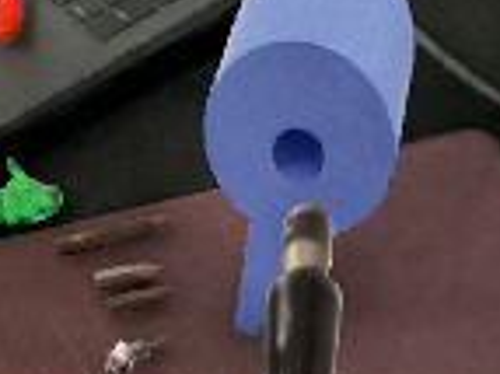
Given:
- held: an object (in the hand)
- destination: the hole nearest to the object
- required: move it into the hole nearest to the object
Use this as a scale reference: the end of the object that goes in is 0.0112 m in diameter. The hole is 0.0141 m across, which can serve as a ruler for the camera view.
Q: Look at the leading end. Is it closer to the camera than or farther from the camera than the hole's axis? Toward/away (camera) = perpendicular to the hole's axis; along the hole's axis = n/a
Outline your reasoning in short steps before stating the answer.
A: Leading end at (308, 220), hole at (298, 156)
Gap along the axis ≈ 32.3 mm
Pushed straight in, it lands at (331, 125)
Its miss has a component of 39.7 px closer to the camera
Scale that way ≈ 3.97 px/mm
Offset = 39.7 / 3.97 = 10.0 mm
Answer: Closer

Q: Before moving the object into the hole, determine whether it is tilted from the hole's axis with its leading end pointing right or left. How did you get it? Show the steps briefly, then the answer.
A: Leading end at (308, 220)
30 mm back along its center line: (301, 324)
If it were straight, that would be at (284, 325)
The difference has a component of 15.8 px right
At about 4.77 px/mm, that's 15.8 / 4.77 = 3.3 mm
Its back end leans asin(3.3 / 30) = 6° that way, so its leading end points left
Answer: Left

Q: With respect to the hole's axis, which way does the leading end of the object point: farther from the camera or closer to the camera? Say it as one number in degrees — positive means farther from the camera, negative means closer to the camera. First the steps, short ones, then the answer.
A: If it were straight, the object would be seen about 41° from end-on
It's seen about 39° from end-on
Its back end leans 41 - 39 = 2° closer to the camera, so its leading end points farther from the camera
Answer: 2
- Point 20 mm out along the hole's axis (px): (283, 211)
